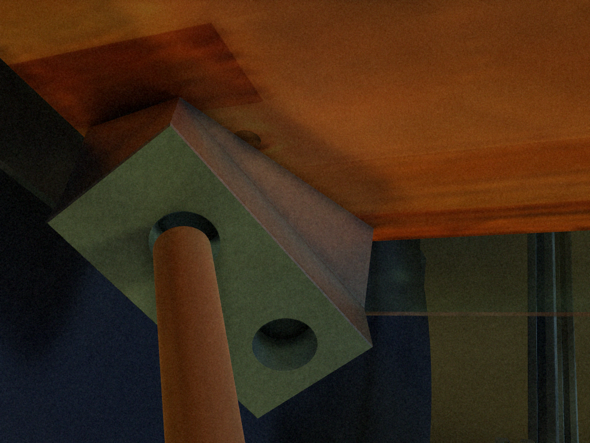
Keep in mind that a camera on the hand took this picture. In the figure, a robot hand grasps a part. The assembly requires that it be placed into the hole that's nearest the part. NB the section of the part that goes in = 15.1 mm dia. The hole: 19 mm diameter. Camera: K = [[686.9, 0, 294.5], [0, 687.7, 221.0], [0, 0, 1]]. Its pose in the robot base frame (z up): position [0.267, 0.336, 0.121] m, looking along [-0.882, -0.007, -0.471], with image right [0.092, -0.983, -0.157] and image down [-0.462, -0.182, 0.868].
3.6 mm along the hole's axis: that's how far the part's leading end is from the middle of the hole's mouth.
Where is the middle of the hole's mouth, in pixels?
(184, 243)

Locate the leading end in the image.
(181, 248)

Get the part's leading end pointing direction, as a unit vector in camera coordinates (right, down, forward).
[-0.21, -0.57, 0.79]

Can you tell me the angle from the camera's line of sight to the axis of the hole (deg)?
30°

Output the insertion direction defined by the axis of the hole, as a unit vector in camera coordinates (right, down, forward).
[-0.04, -0.46, 0.89]

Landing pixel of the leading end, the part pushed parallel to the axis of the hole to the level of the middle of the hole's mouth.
(183, 242)

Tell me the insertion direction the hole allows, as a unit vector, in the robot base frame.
[-0.58, 0.12, -0.81]

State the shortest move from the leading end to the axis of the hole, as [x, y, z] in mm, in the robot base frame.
[-0.3, -0.4, 0.1]

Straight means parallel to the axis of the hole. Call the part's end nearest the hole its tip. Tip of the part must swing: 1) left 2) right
2

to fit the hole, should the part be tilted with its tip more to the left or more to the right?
right

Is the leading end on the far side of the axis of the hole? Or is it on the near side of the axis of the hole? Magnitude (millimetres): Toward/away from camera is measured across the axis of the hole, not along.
Near side, 0.3 mm

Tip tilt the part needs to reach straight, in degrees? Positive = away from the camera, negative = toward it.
+6°

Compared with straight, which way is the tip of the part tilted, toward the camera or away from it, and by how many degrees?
Toward the camera, 6°

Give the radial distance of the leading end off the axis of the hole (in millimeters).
0.5 mm

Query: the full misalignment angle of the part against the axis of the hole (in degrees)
13°
